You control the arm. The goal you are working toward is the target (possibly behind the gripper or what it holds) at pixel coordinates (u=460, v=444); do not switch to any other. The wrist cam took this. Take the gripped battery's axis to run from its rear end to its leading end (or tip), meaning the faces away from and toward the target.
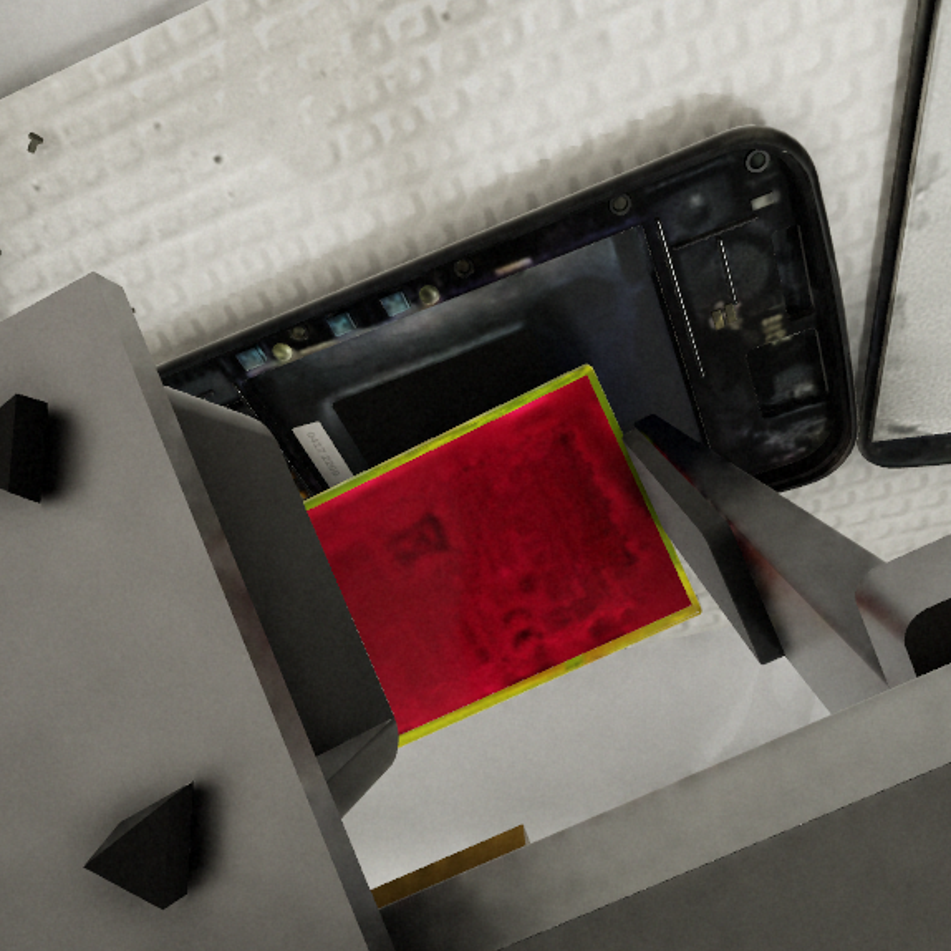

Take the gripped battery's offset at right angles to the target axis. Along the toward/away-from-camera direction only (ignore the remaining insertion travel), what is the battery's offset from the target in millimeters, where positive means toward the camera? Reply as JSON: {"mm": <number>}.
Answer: {"mm": -14.6}
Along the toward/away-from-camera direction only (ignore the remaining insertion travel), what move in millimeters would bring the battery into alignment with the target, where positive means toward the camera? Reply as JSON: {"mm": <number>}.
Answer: {"mm": 14.6}
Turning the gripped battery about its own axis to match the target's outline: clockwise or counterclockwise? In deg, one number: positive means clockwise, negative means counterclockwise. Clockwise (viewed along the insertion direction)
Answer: 3
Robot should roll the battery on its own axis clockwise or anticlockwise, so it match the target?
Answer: clockwise
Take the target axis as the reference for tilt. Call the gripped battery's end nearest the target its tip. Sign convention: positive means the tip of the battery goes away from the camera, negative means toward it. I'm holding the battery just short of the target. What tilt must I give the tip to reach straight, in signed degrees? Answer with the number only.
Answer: -23
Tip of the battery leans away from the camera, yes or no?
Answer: Yes
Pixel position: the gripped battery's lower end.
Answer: x=450, y=578
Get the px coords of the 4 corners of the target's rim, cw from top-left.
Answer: x=52, y=422, x=805, y=115, x=863, y=466, x=253, y=642
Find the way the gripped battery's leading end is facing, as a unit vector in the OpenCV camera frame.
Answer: [-0.01, -0.26, 0.97]
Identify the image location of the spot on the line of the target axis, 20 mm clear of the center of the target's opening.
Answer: x=455, y=513
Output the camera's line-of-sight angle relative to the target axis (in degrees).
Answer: 36
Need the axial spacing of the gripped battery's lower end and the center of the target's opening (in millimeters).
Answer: 21.1
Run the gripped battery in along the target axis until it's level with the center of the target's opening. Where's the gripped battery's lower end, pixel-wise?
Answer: x=456, y=503
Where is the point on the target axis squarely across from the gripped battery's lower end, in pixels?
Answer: x=455, y=517
